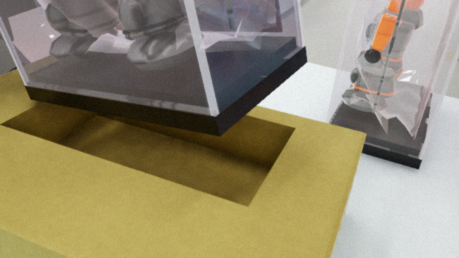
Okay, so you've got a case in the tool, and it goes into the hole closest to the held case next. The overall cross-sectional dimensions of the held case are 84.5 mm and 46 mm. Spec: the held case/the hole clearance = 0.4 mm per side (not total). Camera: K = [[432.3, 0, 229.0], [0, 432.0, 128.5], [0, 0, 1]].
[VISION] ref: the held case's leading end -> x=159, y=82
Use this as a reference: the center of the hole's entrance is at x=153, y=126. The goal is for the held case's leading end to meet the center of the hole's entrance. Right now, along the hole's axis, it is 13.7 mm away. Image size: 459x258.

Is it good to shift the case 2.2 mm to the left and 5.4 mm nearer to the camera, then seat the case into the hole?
Not yet. Swing the case's rear end 15° to the right and 4° nearer to the camera, pivoting on its bottom. Turn it 12° anticlockwise, as seen from its rear end. Then make that move, and slide it straight in.
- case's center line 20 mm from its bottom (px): x=142, y=22
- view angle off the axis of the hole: 60°
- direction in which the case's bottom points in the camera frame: [0.19, 0.86, 0.47]
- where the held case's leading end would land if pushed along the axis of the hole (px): x=160, y=118
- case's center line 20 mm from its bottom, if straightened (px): x=159, y=22
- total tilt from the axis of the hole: 15°
